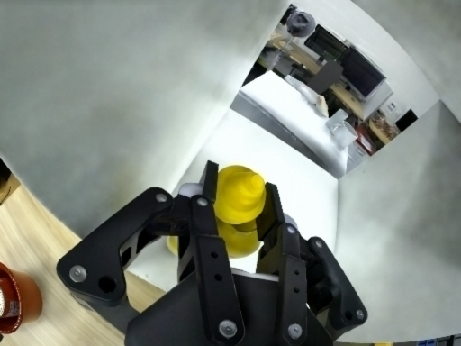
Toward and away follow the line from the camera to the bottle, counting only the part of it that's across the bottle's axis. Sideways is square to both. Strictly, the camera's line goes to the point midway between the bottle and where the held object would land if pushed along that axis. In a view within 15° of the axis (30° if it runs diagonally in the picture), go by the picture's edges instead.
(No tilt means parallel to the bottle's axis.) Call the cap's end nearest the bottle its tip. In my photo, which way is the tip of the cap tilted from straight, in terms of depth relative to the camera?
Away from the camera

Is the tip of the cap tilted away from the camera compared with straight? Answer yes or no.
yes

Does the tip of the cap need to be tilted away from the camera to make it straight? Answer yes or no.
no

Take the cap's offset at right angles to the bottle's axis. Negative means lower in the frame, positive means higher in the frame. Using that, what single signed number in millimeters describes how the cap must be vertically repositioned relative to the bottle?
-13 mm

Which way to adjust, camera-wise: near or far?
Far.

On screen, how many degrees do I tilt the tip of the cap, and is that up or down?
6°, down

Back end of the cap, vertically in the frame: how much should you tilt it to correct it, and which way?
6°, up
